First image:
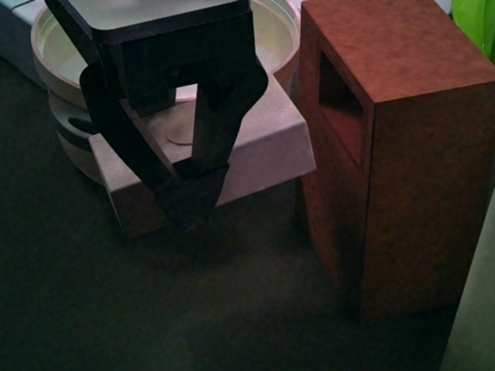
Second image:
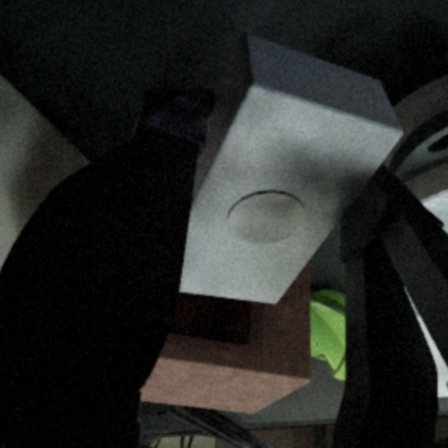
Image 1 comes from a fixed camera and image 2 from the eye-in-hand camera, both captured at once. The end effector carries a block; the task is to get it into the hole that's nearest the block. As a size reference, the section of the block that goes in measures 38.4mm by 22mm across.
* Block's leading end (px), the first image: (293, 119)
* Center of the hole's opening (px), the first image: (339, 105)
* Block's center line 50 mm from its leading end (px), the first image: (164, 166)
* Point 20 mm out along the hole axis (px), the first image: (287, 115)
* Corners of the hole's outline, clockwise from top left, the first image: (320, 48), (363, 107), (359, 165), (318, 104)
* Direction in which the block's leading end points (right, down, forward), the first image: [0.93, -0.34, 0.13]
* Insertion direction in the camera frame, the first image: [0.95, -0.19, 0.25]
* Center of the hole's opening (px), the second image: (192, 298)
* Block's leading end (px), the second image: (215, 266)
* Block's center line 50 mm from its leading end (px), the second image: (284, 149)
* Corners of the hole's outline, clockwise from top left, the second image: (135, 249), (253, 275), (249, 346), (118, 324)
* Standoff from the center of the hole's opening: 17.1 mm
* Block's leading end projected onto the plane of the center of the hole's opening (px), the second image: (197, 288)
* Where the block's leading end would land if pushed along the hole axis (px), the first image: (337, 111)
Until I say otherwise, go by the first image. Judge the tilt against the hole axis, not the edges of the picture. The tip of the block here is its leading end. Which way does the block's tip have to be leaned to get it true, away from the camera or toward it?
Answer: Away
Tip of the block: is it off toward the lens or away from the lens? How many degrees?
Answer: Toward the lens, 6°
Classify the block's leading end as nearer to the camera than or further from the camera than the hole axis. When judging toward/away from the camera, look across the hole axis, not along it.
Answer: Further
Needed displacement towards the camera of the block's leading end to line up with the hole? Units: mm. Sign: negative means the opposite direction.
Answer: 3.1
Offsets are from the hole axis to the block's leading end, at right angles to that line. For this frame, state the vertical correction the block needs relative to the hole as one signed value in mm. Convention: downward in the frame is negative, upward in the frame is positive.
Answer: +2.1 mm
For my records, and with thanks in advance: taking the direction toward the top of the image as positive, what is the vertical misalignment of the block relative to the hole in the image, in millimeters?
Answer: -2.1 mm
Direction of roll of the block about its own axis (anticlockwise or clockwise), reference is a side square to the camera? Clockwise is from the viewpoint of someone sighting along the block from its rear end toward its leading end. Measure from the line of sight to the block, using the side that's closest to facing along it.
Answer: Clockwise
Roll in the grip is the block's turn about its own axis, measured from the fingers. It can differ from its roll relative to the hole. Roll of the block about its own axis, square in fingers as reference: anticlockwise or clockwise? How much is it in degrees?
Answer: Anticlockwise, 7°
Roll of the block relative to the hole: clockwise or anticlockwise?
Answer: Anticlockwise
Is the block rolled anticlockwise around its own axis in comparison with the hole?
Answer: Yes
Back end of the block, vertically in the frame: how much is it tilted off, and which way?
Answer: 9°, down
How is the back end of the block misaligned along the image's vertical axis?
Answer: Tilted down
